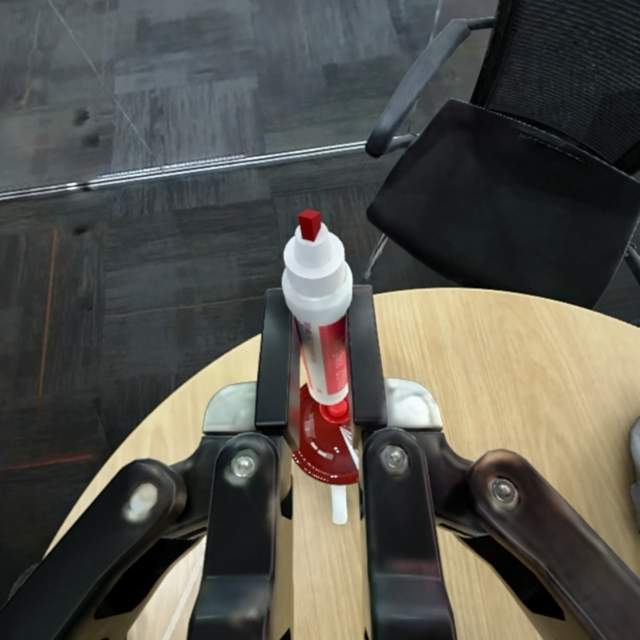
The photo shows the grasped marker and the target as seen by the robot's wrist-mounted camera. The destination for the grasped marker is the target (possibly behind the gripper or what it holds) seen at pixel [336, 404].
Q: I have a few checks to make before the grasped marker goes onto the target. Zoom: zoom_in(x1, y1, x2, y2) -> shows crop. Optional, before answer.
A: zoom_in(280, 350, 380, 450)
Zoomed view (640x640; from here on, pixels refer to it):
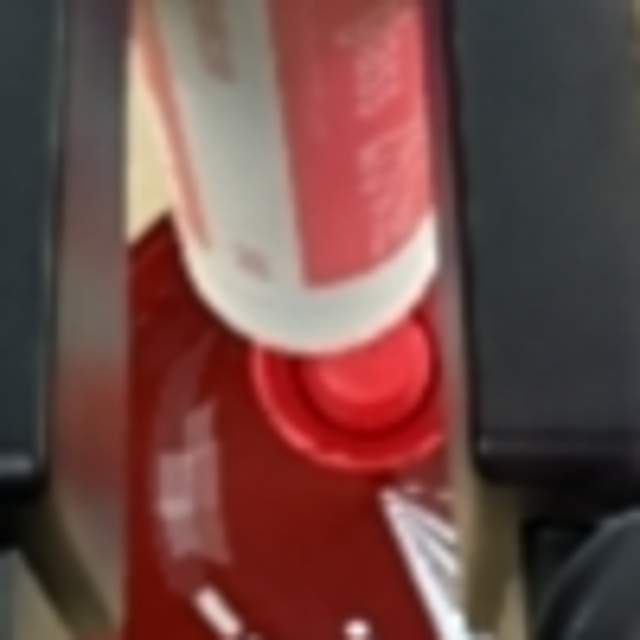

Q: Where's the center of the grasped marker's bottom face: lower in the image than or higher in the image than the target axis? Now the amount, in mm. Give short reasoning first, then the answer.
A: Bottom at (312, 228), target at (364, 347)
Gap along the axis ≈ 27.3 mm
Pushed straight on, it lands at (320, 273)
Its miss has a component of 74.8 px up in the image
Scale that way ≈ 12.4 px/mm
Offset = 74.8 / 12.4 = 6.0 mm
=> 6.0 mm higher

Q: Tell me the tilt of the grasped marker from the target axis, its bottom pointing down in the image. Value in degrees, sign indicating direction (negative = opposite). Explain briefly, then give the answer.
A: Bottom at (312, 228)
30 mm back along its center line: (296, 87)
If it were straight, that would be at (300, 160)
The difference has a component of 73.3 px up in the image
At about 16.7 px/mm, that's 73.3 / 16.7 = 4.4 mm
Its rear end leans asin(4.4 / 30) = 8° that way, so its bottom points down in the image
=> 8

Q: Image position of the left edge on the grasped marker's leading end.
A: (186, 229)

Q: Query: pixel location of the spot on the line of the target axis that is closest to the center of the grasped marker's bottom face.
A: (362, 314)
